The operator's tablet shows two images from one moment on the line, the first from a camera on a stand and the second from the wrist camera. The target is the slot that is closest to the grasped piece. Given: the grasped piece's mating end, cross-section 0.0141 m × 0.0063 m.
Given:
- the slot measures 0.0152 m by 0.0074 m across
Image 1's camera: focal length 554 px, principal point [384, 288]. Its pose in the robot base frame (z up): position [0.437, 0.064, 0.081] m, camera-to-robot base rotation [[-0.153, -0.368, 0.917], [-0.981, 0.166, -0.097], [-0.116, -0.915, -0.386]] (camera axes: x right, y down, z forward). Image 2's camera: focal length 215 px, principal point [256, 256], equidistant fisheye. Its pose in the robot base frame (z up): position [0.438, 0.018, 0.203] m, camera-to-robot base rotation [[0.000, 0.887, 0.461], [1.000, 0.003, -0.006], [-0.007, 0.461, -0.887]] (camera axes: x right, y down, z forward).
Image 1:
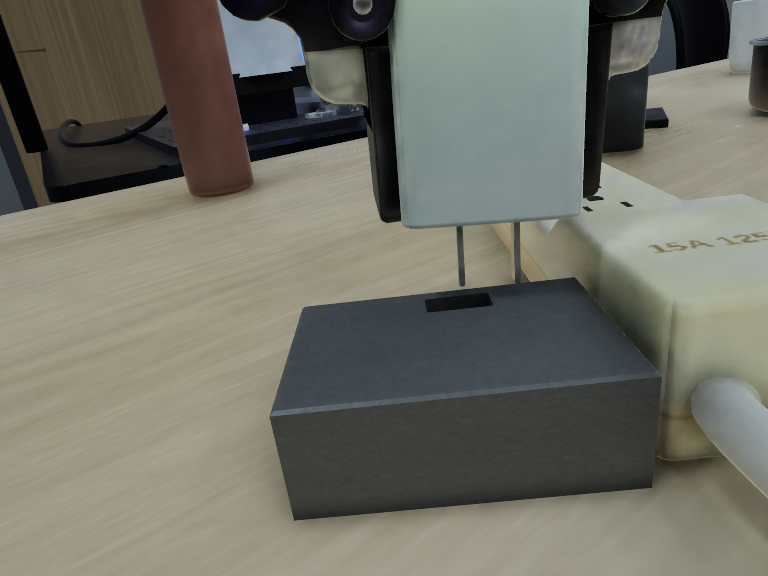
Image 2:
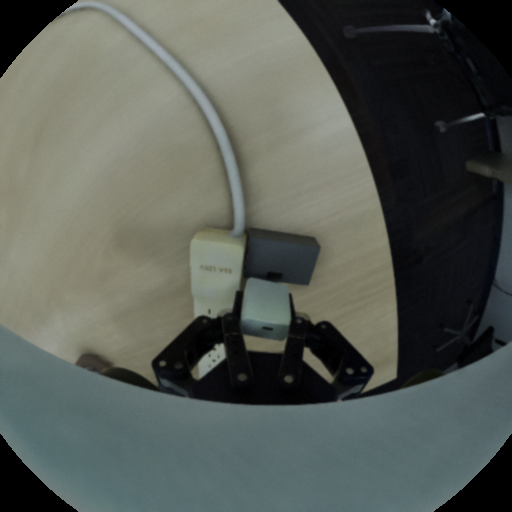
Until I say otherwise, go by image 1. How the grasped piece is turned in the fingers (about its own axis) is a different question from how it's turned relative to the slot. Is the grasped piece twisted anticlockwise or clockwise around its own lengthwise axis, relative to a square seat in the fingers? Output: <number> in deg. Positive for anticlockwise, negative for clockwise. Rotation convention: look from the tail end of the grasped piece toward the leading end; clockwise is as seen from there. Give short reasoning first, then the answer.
Across its leading end, its midline runs from [458, 283] to [519, 279]
Square in the fingers, that would run from [459, 285] to [518, 278]
So it's rolled about 12° clockwise
So: -12
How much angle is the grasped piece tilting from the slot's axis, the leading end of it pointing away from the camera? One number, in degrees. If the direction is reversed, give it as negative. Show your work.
If it were straight, the grasped piece would be seen about 67° from end-on
It's seen about 72° from end-on
Its tail end leans 72 - 67 = 5° further from the camera, so its leading end points nearer to the camera
So: -5
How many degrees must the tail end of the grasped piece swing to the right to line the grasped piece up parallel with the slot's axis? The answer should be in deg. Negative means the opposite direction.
0
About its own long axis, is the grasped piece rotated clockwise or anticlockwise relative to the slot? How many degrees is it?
6° clockwise
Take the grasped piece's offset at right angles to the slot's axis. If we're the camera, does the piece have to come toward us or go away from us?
toward us
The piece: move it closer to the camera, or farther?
Closer
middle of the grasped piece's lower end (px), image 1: [488, 281]
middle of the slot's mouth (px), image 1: [458, 302]
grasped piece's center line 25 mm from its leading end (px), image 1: [484, 174]
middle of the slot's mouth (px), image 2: [274, 275]
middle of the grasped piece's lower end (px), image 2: [266, 279]
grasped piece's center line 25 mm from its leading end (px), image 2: [266, 296]
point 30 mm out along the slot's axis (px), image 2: [276, 294]
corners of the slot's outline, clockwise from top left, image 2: [267, 271], [282, 273], [281, 279], [266, 277]
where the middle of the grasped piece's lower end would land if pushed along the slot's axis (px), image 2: [266, 277]
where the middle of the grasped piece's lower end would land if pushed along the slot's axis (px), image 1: [489, 293]
